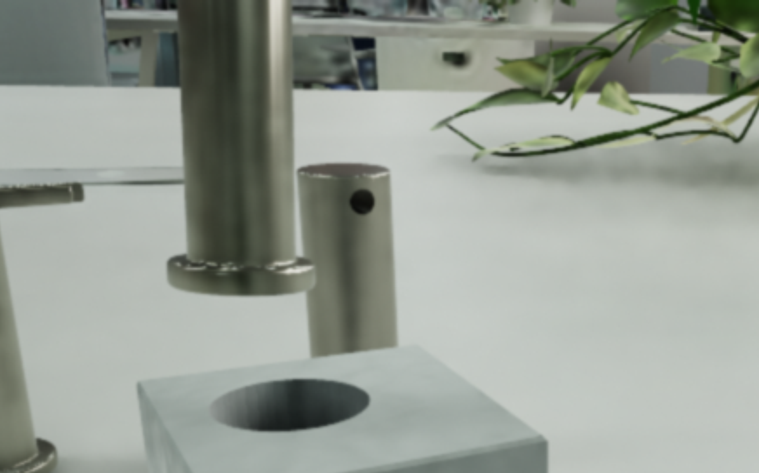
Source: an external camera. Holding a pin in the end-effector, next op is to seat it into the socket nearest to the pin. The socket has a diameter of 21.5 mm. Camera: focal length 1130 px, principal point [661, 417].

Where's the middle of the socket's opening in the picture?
[290, 403]
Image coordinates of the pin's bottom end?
[243, 286]
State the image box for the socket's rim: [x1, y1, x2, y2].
[208, 379, 370, 431]
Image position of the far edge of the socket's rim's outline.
[287, 379]
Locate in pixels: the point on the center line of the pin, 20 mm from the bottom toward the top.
[238, 130]
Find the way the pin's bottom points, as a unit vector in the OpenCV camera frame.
[-0.07, 0.97, 0.25]
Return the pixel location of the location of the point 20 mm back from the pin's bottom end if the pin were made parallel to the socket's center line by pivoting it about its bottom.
[228, 131]
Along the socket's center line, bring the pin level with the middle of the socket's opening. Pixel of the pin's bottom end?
[254, 409]
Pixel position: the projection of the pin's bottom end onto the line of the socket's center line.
[280, 281]
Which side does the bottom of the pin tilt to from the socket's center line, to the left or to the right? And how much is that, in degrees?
4° left
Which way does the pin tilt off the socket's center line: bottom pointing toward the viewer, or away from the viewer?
toward
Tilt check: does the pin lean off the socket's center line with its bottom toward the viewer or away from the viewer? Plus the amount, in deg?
5° toward
